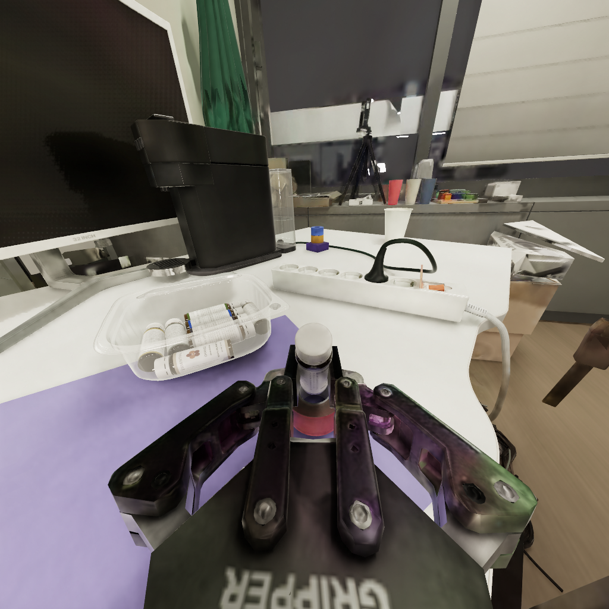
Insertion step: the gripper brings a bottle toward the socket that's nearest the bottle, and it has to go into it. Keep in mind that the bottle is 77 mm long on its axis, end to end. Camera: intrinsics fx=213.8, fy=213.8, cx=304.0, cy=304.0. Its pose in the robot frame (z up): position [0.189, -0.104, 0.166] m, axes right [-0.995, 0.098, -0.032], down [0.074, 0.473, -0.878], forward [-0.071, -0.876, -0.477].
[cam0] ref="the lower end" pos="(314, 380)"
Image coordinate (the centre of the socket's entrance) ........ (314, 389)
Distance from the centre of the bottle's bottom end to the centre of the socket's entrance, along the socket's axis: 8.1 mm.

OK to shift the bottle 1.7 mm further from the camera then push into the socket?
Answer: Not yet. That move goes the wrong way. Tilt the bottle's rear end 25° further from the camera, pivoting on its lower end. Shift the bottle 1.7 mm nearer to the camera. Then slide it straight in.

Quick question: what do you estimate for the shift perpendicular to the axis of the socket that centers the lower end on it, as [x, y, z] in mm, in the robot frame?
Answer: [-0.4, 1.8, 0.0]

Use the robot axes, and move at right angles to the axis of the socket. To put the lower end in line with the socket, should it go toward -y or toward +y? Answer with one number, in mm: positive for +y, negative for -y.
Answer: 1.8

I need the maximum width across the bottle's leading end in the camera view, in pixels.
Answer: 28 px

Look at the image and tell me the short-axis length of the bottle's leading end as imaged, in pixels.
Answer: 27 px

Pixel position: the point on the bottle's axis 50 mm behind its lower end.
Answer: (313, 357)

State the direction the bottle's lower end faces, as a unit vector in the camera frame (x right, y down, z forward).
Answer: [0.04, 0.60, 0.80]

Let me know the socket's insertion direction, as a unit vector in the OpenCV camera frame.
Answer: [0.03, 0.88, 0.48]

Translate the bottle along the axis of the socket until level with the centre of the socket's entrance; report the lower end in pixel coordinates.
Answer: (314, 387)

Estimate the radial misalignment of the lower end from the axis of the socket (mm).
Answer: 1.8 mm
